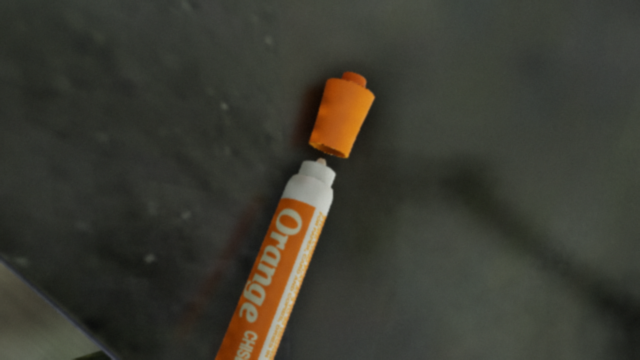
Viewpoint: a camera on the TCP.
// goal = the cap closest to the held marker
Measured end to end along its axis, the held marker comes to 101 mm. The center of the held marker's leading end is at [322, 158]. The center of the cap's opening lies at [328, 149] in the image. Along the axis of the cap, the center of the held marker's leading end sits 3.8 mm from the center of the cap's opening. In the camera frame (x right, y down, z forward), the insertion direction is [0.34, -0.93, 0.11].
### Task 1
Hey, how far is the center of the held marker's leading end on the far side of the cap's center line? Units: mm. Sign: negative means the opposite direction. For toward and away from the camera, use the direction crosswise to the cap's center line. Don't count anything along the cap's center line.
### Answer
-0.6
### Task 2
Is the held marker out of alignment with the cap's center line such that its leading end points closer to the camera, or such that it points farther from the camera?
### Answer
farther
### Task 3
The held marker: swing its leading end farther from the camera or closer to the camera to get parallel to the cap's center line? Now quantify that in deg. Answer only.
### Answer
12° closer
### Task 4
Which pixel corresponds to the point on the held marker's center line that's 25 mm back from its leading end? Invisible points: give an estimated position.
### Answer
[297, 223]
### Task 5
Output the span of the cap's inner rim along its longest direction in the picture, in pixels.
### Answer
38
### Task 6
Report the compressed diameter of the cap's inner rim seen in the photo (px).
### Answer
6
